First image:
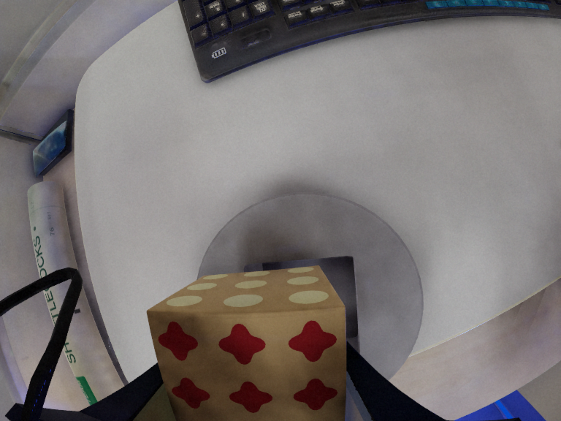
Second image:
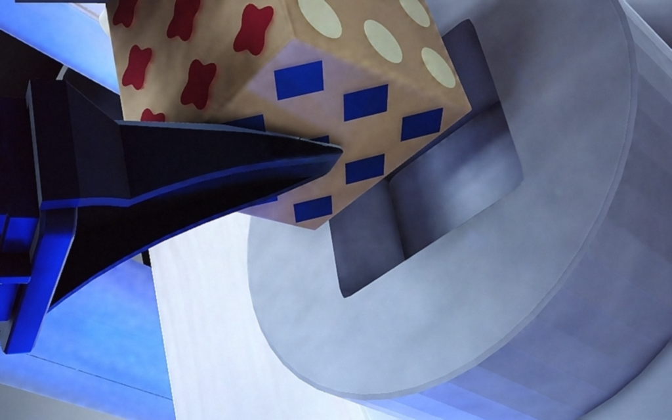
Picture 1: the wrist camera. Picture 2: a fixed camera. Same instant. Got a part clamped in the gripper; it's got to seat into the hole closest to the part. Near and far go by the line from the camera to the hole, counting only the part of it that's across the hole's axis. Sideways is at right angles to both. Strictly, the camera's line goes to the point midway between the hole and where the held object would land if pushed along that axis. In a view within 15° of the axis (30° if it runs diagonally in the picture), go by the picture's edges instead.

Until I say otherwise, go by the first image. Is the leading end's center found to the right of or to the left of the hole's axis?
left
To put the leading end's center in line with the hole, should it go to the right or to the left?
right
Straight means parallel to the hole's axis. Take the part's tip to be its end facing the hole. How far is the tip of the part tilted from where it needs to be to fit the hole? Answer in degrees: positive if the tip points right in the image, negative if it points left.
-12°
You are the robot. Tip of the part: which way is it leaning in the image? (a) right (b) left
b
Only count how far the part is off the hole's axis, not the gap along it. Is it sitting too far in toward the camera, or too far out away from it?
Too far out away from it
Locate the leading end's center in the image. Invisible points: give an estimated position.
(266,325)
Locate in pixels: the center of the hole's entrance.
(301,315)
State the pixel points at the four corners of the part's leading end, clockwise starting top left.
(202,274), (319,264), (326,366), (220,372)
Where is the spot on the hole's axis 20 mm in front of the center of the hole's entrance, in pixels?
(294,328)
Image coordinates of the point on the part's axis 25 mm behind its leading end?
(261,349)
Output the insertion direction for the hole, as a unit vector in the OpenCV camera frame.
[0.24, 0.06, 0.97]
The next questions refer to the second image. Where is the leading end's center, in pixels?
(359,89)
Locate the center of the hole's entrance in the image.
(406,155)
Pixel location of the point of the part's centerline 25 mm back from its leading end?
(291,61)
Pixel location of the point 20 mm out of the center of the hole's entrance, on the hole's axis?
(355,122)
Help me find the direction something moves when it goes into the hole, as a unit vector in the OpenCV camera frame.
[0.70, 0.38, 0.61]
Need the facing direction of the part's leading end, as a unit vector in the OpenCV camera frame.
[0.70, 0.18, 0.69]
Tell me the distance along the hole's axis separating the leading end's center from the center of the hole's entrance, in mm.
15.4 mm
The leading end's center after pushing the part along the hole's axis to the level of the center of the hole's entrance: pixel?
(397,114)
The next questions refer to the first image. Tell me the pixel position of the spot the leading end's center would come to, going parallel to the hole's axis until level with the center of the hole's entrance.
(274,315)
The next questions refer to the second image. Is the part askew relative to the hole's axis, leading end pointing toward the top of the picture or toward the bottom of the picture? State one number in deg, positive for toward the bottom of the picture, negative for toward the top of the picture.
-9
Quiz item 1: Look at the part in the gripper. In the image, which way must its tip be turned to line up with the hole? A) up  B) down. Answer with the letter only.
B
